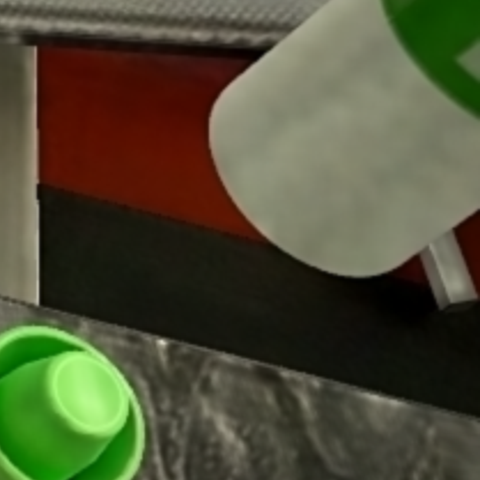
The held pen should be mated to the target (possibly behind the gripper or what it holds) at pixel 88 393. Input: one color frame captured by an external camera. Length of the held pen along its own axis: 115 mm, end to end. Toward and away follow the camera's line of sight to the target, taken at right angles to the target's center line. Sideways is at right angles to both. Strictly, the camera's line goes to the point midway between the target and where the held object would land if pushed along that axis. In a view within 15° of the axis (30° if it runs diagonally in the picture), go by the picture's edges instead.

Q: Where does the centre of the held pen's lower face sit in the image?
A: [308, 176]
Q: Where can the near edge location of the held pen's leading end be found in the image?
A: [241, 219]
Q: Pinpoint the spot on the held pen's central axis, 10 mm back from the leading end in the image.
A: [402, 103]
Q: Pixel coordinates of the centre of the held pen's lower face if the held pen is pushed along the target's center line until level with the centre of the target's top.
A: [84, 334]
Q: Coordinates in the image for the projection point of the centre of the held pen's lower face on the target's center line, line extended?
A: [320, 244]
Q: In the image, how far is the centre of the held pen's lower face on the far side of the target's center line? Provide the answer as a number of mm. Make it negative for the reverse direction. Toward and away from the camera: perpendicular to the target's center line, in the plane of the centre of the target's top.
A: 3.8
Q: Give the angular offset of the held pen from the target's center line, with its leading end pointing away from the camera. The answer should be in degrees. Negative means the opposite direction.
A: -3.5
